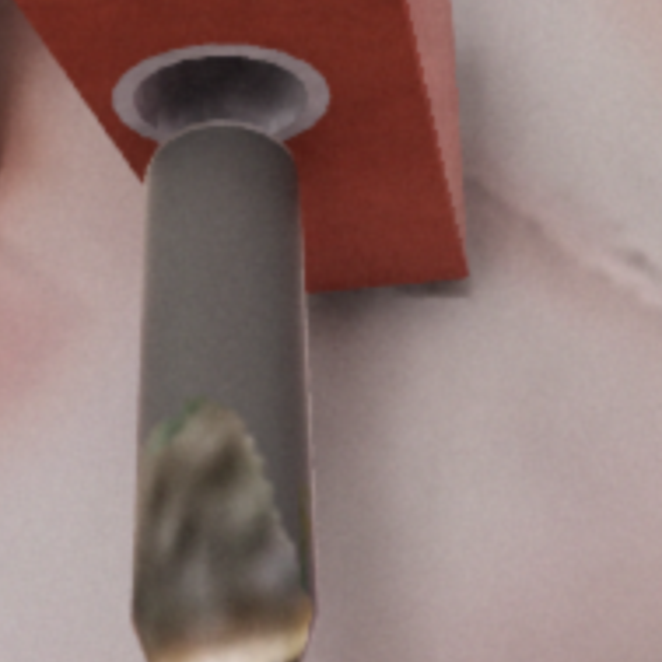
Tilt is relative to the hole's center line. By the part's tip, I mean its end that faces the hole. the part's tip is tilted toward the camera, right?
no
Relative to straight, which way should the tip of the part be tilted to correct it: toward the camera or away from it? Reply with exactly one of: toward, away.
toward
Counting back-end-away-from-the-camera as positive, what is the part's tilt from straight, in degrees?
-16 degrees
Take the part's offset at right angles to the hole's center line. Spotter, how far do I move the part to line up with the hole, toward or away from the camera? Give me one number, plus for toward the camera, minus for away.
+8.4 mm
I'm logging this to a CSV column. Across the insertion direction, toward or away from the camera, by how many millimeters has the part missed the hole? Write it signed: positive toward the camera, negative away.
-8.4
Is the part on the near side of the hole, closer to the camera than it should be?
No
